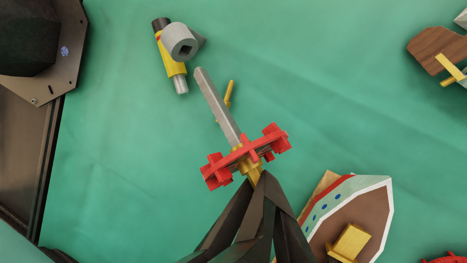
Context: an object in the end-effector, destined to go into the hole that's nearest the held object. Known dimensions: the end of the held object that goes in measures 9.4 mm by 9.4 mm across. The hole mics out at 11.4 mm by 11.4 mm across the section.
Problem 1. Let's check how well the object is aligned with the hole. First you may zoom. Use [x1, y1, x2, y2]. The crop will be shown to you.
[150, 10, 250, 110]
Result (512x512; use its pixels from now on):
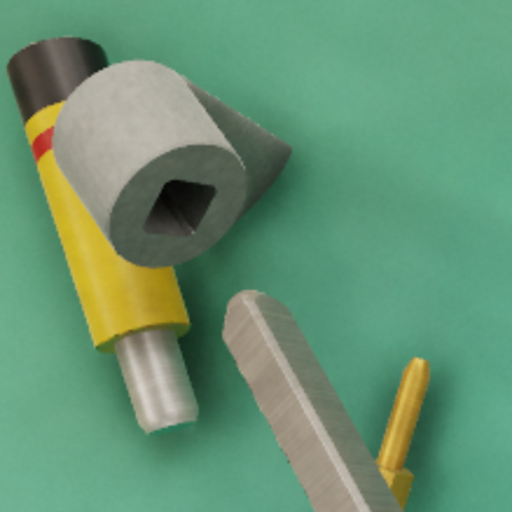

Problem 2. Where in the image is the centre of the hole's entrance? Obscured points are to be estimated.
[180, 209]

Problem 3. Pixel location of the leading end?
[244, 302]

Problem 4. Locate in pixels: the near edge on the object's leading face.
[235, 290]

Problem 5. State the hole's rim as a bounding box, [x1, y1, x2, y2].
[140, 178, 219, 237]

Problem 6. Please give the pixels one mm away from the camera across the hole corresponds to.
3.9

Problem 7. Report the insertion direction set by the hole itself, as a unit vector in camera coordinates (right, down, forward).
[-0.55, -0.80, 0.22]

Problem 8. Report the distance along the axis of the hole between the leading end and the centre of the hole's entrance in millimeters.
23.2 mm

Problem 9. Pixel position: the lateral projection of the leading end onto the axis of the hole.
[248, 307]

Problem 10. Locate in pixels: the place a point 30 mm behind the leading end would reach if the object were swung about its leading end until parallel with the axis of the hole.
[339, 439]

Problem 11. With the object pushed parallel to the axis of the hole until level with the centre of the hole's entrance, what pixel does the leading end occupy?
[175, 204]

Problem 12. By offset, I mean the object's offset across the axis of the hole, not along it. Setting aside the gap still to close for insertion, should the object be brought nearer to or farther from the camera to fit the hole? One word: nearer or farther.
farther

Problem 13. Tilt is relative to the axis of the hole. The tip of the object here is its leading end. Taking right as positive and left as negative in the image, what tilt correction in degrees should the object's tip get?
-5°

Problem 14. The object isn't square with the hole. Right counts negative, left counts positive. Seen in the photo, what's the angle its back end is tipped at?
5°

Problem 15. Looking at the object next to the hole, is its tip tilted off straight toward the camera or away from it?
Its tip is tilted off away from the camera.

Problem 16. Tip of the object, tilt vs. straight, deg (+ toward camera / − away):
-4°
